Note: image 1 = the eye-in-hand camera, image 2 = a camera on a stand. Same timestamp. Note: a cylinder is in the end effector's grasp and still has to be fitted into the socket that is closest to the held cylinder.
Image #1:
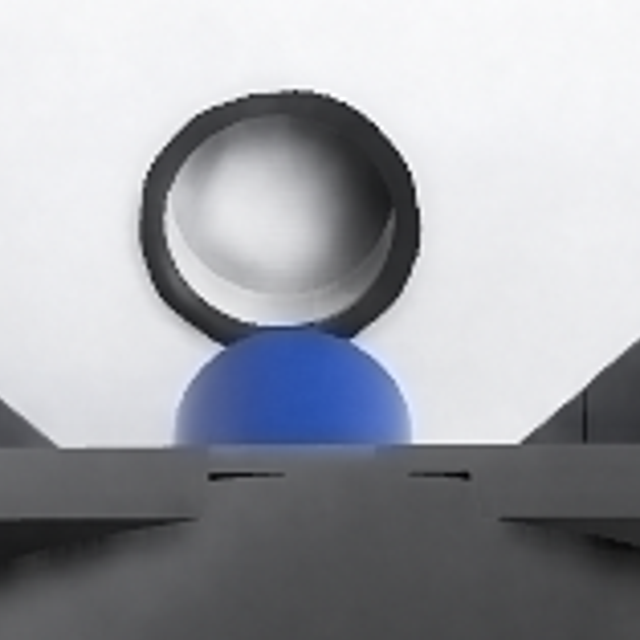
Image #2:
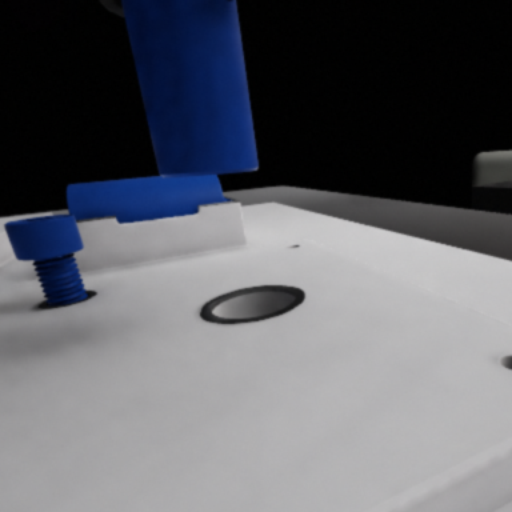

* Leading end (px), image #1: [292, 437]
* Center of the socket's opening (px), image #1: [278, 224]
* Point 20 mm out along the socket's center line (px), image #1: [271, 329]
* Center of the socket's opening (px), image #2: [254, 301]
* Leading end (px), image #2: [211, 173]
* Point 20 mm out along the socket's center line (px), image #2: [237, 203]
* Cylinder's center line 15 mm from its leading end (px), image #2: [194, 75]
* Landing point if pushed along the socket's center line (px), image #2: [237, 312]
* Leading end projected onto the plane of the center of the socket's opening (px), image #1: [299, 291]
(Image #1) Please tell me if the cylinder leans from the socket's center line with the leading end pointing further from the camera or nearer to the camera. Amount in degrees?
0 degrees
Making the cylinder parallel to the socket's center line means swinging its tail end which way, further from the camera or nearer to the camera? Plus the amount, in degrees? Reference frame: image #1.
0 degrees
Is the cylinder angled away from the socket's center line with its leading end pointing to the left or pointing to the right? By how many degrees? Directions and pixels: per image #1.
1 degree left
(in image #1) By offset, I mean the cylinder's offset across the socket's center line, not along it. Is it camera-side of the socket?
No.
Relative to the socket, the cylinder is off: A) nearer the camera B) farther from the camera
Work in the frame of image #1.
B
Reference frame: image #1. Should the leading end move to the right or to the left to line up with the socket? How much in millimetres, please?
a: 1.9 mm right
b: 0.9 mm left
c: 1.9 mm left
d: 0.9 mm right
c
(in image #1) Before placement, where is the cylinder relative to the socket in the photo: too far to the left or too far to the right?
It's too far to the right.
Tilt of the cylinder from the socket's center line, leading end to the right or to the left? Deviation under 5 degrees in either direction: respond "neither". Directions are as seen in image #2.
neither
